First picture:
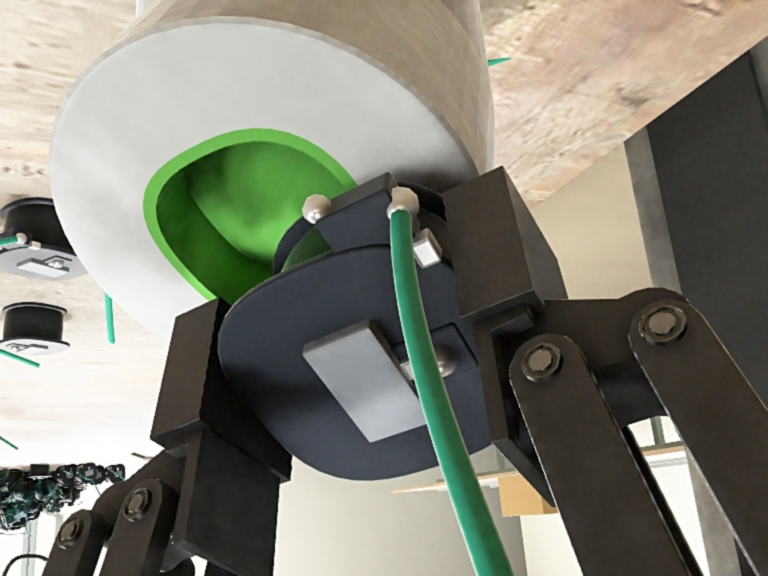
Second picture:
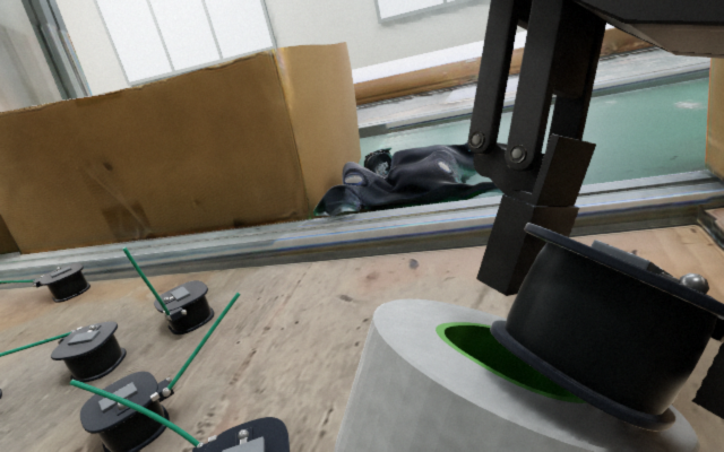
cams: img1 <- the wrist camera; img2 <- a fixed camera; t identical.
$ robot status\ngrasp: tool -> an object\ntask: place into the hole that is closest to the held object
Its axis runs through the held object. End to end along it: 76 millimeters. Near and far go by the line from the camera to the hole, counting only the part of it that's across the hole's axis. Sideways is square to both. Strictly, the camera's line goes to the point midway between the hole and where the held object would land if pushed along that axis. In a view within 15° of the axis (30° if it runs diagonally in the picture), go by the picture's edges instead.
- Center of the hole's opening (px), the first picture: [267, 239]
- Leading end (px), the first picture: [386, 282]
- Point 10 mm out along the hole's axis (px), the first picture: [250, 281]
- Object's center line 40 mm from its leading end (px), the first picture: [353, 499]
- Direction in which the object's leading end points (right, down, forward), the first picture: [0.09, -0.56, 0.82]
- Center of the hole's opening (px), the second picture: [519, 356]
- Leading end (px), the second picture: [574, 372]
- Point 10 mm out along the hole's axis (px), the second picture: [533, 315]
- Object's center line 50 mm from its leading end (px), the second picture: [711, 118]
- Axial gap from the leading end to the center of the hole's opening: 5.8 mm
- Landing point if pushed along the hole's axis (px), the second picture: [564, 401]
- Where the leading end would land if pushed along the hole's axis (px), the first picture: [391, 257]

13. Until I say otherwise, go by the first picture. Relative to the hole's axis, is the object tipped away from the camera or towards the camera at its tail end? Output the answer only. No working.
Towards

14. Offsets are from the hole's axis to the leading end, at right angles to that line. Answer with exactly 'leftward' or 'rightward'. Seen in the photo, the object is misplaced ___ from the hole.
rightward

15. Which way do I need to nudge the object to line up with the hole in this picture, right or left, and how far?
Left, 19.1 mm
